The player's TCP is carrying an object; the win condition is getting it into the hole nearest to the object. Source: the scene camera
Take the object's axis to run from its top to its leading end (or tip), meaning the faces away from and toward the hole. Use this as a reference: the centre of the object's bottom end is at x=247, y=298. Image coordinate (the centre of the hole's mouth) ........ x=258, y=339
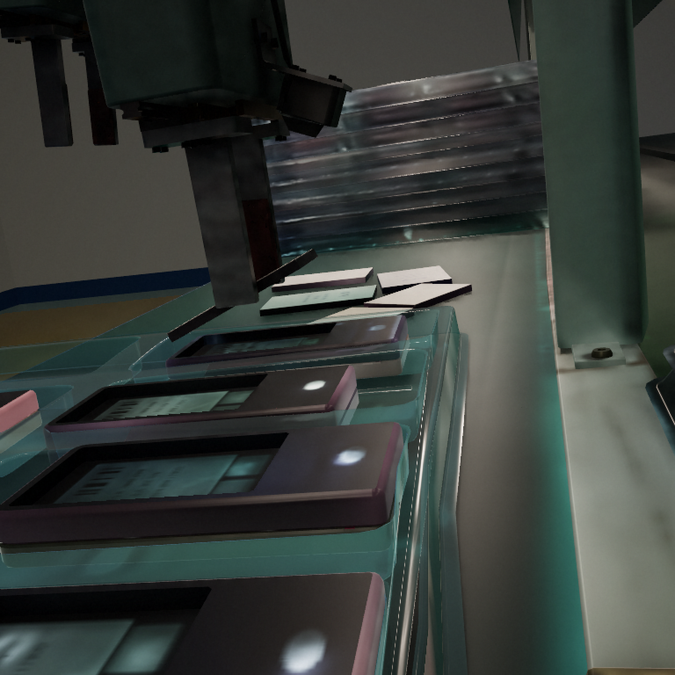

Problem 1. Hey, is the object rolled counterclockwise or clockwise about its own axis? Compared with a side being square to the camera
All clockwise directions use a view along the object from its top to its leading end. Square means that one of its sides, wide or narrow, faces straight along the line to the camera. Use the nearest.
clockwise

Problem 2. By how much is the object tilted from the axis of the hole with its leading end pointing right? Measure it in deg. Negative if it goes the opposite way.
22

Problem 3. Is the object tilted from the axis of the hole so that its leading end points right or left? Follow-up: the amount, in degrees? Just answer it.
right, 22°

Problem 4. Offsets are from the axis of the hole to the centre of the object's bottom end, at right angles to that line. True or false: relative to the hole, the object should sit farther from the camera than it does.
True

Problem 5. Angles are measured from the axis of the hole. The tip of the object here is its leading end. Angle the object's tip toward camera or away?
away

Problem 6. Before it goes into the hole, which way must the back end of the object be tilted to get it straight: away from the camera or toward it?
The back end must be tilted 8° toward the camera.
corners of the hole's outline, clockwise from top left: x=172, y=358, x=203, y=335, x=337, y=322, x=322, y=344
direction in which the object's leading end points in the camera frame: [0.50, 0.86, 0.11]
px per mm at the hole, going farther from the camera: 0.4
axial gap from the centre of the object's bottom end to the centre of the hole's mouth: 21.8 mm
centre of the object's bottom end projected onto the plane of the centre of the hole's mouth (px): x=254, y=344
